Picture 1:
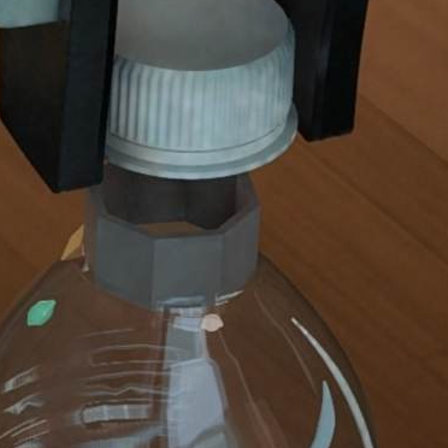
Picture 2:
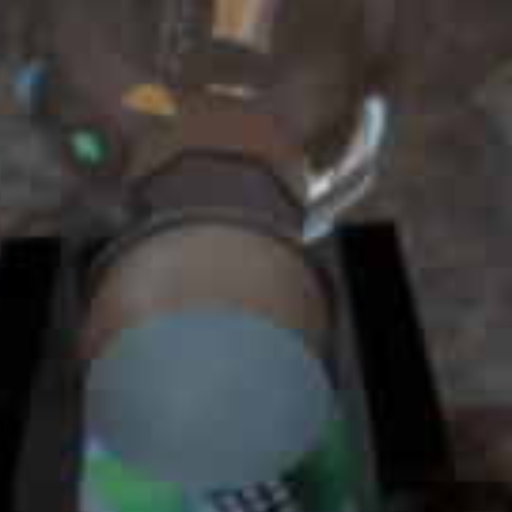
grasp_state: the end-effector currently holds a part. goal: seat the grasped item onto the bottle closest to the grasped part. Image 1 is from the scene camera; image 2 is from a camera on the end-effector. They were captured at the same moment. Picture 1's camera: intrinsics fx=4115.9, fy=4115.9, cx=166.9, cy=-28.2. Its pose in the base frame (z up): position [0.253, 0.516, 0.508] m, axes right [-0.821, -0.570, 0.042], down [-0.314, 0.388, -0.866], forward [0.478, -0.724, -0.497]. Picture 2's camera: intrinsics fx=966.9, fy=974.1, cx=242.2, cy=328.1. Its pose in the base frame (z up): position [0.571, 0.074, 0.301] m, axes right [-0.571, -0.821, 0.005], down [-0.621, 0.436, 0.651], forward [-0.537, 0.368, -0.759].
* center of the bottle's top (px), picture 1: [172, 191]
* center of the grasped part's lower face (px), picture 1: [184, 121]
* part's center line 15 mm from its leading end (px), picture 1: [188, 25]
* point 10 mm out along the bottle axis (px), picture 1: [175, 130]
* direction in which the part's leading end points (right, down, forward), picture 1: [-0.03, 0.88, 0.48]
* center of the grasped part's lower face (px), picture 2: [211, 316]
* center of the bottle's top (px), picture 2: [213, 229]
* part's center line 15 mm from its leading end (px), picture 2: [208, 403]
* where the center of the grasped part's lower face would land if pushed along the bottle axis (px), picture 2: [213, 250]
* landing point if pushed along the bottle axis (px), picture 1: [180, 203]
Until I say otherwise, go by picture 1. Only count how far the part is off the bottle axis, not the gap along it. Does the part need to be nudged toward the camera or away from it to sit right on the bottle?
Away from it
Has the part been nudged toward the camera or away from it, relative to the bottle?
Toward it
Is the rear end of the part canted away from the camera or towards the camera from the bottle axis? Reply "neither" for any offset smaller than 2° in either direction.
neither
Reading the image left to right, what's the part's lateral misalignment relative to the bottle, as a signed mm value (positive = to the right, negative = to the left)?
+1.1 mm
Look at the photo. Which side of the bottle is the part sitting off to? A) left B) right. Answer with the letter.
B
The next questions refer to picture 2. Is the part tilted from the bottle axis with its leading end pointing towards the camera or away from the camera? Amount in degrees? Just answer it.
away, 1.5°
